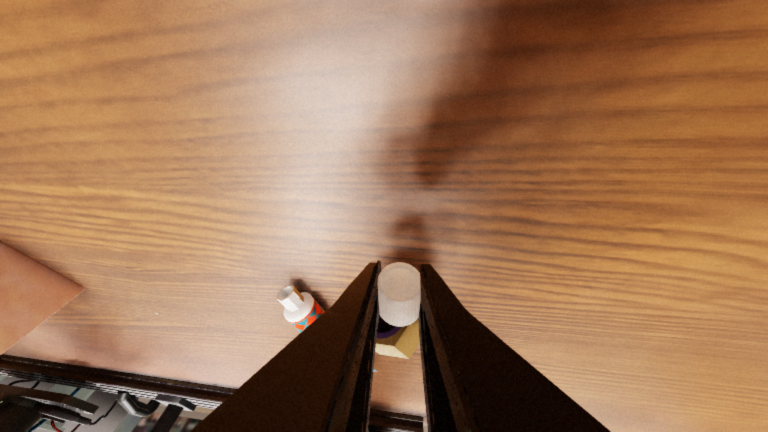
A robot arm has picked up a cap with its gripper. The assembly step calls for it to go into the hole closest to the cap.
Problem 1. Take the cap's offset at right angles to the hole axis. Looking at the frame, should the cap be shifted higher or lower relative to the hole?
Higher

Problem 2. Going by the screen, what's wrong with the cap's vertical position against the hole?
It's low
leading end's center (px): (399, 303)
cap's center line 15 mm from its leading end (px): (399, 284)
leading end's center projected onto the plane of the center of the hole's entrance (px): (407, 316)
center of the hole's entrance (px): (382, 311)

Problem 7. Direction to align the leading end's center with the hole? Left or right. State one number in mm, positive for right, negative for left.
-11.8
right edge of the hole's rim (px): (402, 309)

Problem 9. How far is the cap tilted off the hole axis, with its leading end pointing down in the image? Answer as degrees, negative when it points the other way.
5

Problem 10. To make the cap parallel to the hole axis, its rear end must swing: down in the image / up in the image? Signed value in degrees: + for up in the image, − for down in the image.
-5
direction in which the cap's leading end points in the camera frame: [0.03, 0.72, 0.69]

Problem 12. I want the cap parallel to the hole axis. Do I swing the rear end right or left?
left

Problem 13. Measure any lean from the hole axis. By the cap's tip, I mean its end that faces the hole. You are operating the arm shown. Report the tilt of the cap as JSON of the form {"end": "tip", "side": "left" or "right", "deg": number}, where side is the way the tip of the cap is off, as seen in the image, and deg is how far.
{"end": "tip", "side": "left", "deg": 16}
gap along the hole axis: 15.1 mm
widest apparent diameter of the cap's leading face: 46 px
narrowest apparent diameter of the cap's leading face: 43 px
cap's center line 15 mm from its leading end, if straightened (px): (388, 288)
